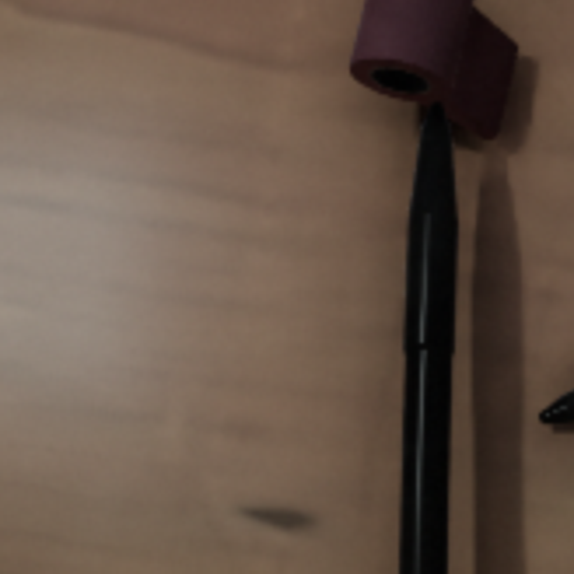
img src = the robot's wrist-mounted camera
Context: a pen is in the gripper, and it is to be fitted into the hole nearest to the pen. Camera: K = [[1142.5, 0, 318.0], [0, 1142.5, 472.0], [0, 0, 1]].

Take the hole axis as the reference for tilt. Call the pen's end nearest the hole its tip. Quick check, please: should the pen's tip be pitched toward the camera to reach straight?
Yes
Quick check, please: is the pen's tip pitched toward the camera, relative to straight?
No
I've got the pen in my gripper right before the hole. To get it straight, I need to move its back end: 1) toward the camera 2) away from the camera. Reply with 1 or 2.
2
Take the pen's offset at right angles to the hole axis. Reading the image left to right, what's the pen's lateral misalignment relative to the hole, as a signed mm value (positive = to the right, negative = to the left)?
+7 mm
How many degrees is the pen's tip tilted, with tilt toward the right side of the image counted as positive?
-11°
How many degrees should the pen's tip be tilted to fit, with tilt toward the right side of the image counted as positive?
11°
